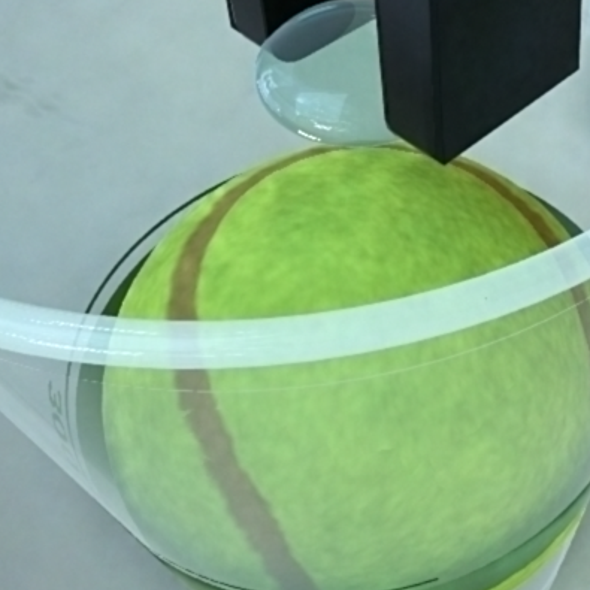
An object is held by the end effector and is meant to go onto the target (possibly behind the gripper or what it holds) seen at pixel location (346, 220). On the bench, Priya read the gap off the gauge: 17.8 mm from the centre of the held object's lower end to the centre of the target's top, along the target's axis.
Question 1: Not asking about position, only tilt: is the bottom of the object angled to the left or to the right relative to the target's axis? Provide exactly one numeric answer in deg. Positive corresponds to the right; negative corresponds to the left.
-1

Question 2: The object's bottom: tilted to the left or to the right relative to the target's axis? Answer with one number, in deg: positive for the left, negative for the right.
1

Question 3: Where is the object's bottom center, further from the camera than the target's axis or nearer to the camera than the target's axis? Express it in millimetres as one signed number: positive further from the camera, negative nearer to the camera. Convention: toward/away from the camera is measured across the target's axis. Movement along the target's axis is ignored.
1.2

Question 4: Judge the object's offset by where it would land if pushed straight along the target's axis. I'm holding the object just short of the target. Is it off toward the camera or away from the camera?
It's off away from the camera.

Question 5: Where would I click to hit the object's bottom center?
x=362, y=92

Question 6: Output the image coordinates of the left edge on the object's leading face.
x=262, y=103

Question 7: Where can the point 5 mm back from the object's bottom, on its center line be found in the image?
x=358, y=54

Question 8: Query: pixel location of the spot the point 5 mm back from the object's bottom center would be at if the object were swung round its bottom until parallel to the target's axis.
x=357, y=55

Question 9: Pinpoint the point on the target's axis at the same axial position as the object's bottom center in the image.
x=327, y=104
